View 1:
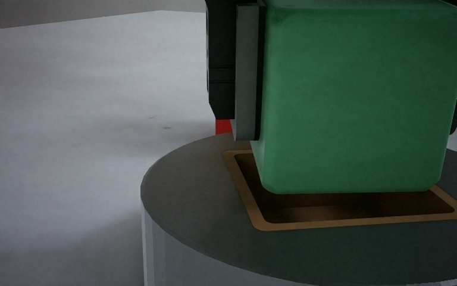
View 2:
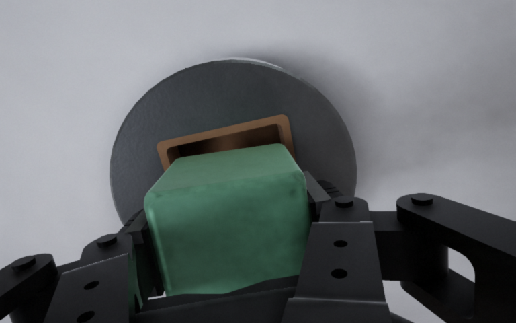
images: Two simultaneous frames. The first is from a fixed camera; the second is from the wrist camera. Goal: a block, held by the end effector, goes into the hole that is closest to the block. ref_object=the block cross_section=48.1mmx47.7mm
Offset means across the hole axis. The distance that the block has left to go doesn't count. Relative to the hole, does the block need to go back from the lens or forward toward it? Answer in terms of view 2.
Forward toward the lens, 3.3 mm.
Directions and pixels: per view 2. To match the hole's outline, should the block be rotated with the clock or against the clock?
against
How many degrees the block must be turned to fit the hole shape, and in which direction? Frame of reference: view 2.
4° counterclockwise
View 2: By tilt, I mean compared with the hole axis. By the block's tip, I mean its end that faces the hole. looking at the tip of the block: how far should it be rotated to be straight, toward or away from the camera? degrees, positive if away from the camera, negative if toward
-6°
